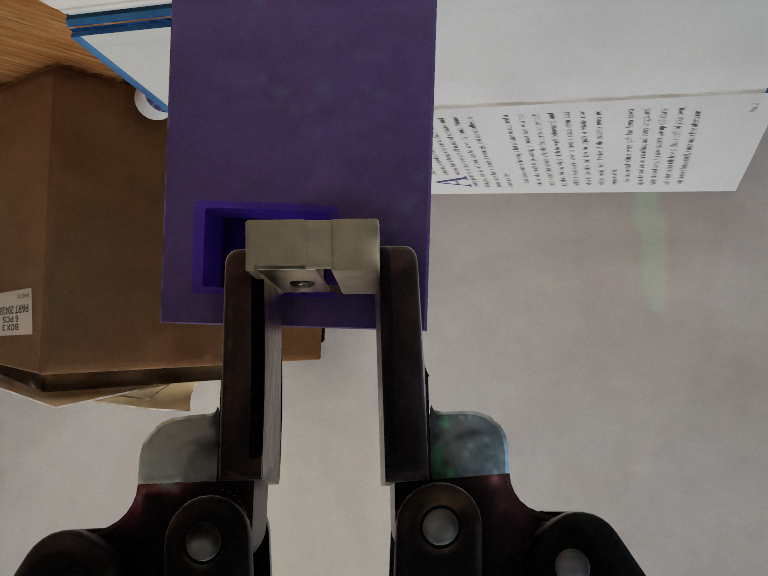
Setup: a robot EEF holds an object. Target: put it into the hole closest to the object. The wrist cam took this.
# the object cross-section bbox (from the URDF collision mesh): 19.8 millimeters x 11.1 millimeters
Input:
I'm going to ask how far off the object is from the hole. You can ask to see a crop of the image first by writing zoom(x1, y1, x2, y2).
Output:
zoom(210, 40, 620, 450)
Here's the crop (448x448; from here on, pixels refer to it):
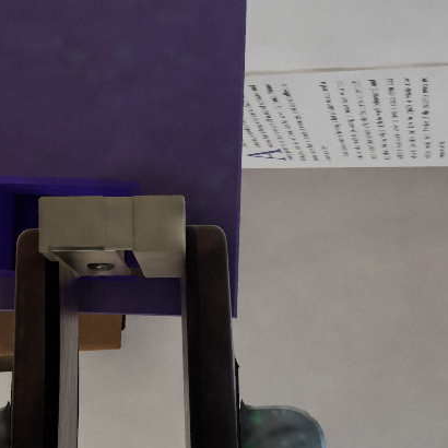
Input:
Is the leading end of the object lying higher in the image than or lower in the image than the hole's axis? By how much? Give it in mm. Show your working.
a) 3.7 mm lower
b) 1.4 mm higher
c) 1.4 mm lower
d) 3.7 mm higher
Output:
Leading end at (128, 246), hole at (60, 228)
Gap along the axis ≈ 9.2 mm
Pushed straight in, it lands at (131, 248)
Its miss has a component of 19.7 px toward the bottom of the picture
Scale that way ≈ 5.37 px/mm
Offset = 19.7 / 5.37 = 3.7 mm
Final answer: a
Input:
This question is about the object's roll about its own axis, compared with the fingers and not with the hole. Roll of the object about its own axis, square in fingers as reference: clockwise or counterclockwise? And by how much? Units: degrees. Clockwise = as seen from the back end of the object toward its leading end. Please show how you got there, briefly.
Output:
Across its leading end, its midline runs from (128, 214) to (129, 277)
Square in the fingers, that would run from (127, 214) to (129, 277)
So it's rolled about 1° clockwise
Final answer: clockwise, 1 degree
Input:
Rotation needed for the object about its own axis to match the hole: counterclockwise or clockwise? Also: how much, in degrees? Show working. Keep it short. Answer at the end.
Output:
Across its leading end, its midline runs from (128, 214) to (129, 277)
Matched to the hole, that would run from (129, 214) to (127, 277)
So it's rolled about 2° counterclockwise
Final answer: clockwise, 2 degrees
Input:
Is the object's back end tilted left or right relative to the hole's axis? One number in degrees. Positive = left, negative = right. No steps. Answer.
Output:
1
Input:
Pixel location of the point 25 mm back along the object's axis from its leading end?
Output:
(114, 238)
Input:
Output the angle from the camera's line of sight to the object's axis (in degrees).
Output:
5 degrees
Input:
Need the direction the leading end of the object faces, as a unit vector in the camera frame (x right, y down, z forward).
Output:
[0.00, 0.01, 1.00]
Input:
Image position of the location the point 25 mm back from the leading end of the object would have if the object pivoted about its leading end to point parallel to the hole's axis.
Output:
(118, 237)
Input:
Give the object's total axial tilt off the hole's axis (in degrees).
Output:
1 degree
